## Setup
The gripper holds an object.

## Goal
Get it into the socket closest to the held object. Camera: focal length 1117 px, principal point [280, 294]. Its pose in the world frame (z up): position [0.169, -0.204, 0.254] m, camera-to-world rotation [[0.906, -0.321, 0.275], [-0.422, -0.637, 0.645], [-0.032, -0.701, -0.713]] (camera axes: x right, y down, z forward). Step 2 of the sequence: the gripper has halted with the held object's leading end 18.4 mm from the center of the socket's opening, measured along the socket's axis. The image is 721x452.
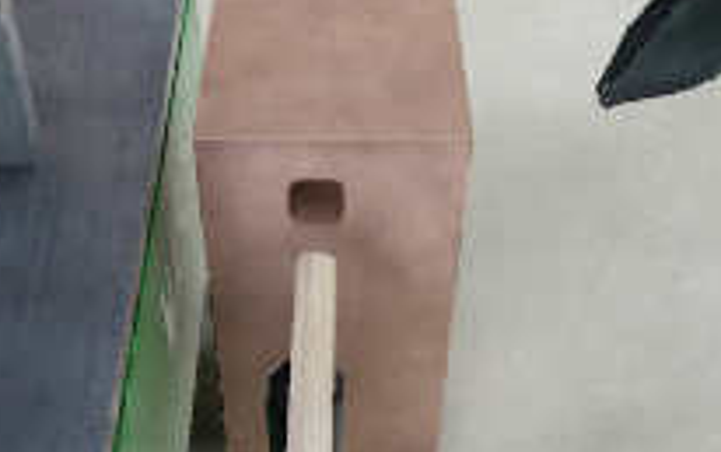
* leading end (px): [316, 266]
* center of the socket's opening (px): [316, 201]
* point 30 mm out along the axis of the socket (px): [313, 301]
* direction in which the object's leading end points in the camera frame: [0.05, -0.64, 0.77]
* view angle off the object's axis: 39 degrees
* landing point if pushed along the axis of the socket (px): [317, 207]
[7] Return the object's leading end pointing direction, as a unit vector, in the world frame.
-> [0.46, 0.88, -0.10]
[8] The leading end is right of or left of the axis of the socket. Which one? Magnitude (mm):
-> right, 0.3 mm
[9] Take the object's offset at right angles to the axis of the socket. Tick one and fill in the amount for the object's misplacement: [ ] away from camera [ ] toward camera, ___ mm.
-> Away from camera, 1.7 mm
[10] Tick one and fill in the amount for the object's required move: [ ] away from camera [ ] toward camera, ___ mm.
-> Toward camera, 1.7 mm
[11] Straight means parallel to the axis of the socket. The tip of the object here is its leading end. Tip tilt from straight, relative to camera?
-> 6° away from the camera.
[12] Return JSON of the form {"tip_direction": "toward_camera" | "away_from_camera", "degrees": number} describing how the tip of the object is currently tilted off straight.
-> {"tip_direction": "away_from_camera", "degrees": 6}
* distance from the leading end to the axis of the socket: 1.7 mm
